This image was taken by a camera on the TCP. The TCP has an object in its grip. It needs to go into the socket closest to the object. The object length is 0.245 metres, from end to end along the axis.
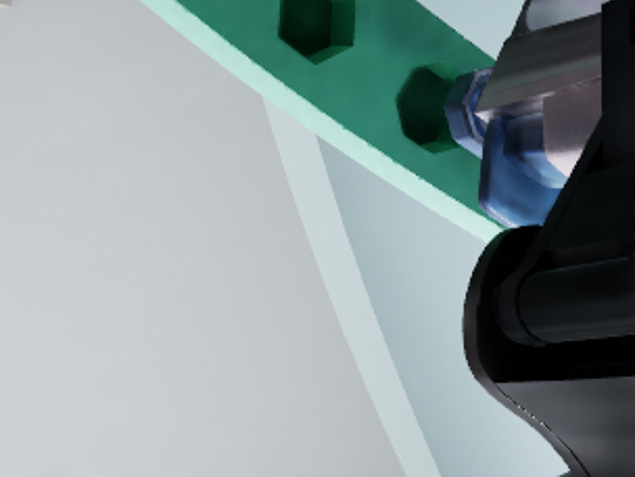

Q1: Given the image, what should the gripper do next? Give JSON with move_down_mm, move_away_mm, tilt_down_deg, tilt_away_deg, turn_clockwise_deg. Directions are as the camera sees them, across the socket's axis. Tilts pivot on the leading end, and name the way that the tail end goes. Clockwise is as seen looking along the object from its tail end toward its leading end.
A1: {"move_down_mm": -0.4, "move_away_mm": -1.9, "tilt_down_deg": 9, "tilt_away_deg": -8, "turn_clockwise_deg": 0}

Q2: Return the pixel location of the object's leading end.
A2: (480, 113)

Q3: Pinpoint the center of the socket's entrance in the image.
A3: (438, 107)

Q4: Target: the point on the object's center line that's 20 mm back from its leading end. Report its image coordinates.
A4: (542, 102)

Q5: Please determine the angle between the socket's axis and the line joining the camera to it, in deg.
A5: 25

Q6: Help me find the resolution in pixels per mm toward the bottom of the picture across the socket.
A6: 4.6

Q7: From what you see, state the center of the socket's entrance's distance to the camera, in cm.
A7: 22.4 cm

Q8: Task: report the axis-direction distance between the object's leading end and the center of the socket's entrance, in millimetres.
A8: 15.6

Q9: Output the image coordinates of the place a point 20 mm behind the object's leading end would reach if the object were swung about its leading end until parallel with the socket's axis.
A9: (530, 118)

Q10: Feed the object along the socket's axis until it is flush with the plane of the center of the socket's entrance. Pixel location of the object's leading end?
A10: (446, 110)
